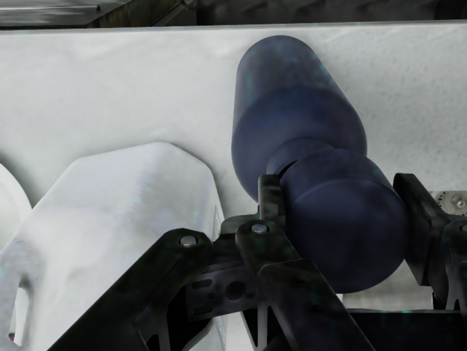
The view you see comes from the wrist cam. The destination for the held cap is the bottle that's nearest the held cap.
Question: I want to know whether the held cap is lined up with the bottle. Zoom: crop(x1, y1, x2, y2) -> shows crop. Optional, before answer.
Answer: crop(200, 70, 420, 290)
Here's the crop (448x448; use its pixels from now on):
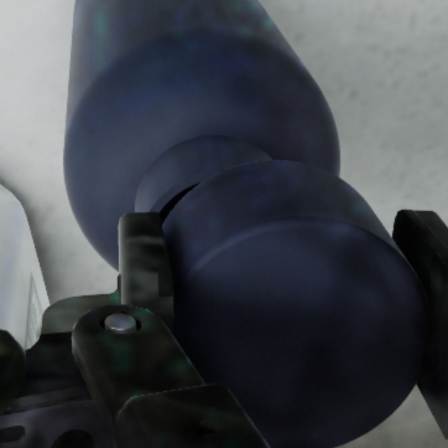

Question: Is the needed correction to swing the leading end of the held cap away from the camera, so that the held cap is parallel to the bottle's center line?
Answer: no

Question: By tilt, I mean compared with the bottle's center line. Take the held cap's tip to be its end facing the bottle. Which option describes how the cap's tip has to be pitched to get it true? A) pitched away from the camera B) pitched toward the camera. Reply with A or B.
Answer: B

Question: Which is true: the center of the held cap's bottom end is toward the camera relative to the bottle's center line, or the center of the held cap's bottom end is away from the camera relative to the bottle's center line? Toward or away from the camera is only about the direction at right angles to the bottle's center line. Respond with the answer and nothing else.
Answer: toward

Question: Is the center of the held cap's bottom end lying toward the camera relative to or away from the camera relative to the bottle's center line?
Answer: toward
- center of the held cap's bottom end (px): (266, 269)
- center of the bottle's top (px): (222, 246)
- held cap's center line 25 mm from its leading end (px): (291, 338)
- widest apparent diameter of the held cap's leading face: 238 px
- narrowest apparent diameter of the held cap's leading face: 209 px
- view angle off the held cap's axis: 27.2°
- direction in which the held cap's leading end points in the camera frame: [0.03, -0.38, 0.92]
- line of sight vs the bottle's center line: 27.5°
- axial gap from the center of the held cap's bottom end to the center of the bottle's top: 35 mm
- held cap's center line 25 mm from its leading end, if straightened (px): (292, 343)
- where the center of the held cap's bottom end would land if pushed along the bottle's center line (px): (239, 192)
